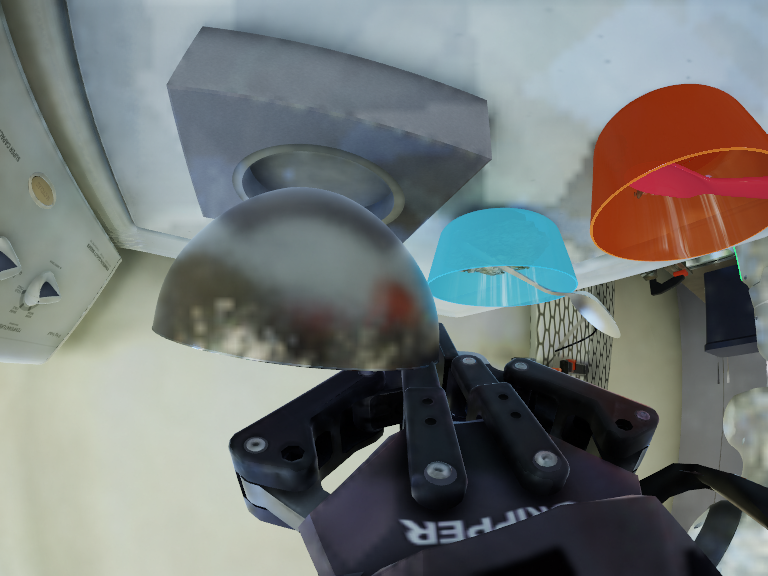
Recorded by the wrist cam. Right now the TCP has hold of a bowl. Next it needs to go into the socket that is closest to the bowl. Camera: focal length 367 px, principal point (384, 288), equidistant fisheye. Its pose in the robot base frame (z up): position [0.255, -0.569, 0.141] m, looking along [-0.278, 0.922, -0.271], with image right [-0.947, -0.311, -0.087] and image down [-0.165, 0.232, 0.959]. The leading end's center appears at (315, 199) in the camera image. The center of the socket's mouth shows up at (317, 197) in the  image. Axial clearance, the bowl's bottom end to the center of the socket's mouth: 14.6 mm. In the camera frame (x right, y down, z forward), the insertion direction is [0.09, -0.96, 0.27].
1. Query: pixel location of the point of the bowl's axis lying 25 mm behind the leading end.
(306, 255)

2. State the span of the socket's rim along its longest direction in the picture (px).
153

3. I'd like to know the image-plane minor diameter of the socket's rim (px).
75

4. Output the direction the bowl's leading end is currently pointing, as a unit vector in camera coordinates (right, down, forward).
[0.13, -0.99, 0.07]

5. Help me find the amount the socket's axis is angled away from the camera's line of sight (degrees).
62

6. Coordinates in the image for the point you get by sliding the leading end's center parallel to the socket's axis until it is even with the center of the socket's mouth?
(321, 172)

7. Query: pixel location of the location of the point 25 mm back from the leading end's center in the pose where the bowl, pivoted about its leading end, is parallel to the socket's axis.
(306, 252)

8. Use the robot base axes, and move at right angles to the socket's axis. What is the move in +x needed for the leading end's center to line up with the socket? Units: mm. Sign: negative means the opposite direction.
-1.9

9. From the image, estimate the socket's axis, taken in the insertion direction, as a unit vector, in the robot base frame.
[0.00, 0.00, -1.00]

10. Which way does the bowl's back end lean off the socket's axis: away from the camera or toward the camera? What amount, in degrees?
12 degrees away

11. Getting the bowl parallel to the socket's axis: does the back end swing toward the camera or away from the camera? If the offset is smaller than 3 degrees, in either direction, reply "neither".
Toward

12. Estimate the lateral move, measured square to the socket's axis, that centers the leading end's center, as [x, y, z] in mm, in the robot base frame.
[-1.9, 24.2, 0.0]

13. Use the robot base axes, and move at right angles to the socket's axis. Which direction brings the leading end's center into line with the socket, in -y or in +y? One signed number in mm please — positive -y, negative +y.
-24.2

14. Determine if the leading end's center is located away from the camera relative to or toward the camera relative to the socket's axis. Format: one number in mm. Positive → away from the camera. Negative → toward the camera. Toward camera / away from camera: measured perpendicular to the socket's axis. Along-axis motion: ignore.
-24.3

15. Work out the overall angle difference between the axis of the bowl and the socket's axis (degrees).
12
